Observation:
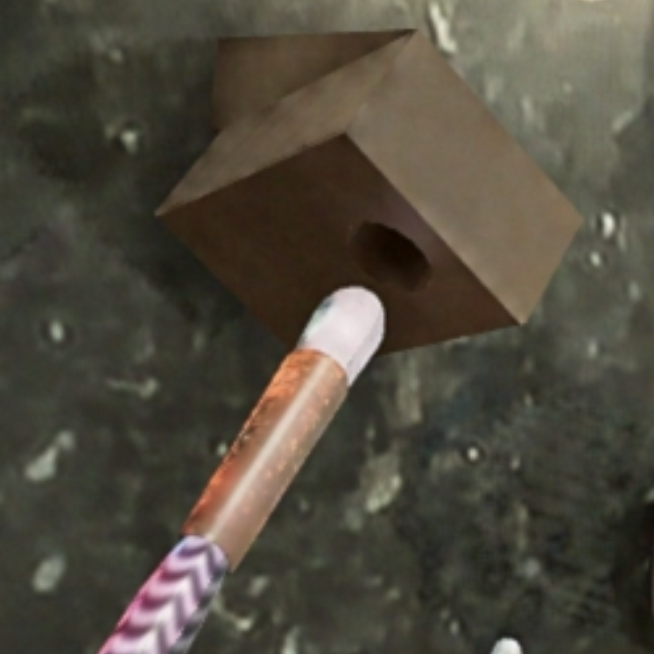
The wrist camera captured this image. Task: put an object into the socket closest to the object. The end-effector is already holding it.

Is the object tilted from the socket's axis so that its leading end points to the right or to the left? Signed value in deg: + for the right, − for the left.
-0.8
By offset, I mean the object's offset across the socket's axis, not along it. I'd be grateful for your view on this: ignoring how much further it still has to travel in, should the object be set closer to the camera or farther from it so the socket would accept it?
closer
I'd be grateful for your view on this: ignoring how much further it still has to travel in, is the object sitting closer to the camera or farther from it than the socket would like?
farther
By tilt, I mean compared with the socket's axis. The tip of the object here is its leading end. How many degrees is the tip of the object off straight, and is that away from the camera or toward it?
10.7°, away from the camera
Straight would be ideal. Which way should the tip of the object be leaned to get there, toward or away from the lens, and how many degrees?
Toward the lens, 10.7°
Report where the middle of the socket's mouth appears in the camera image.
(388, 257)
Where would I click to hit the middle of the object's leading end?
(366, 297)
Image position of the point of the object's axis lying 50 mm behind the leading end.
(190, 577)
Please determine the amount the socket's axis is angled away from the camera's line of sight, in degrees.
57.1°
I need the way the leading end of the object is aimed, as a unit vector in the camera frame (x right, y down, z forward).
[0.42, -0.58, 0.70]
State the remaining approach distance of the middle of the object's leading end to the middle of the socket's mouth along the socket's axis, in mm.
5 mm
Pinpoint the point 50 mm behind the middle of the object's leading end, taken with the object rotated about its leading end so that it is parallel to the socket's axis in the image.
(167, 600)
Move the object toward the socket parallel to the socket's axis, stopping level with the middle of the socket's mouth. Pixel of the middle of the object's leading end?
(382, 272)
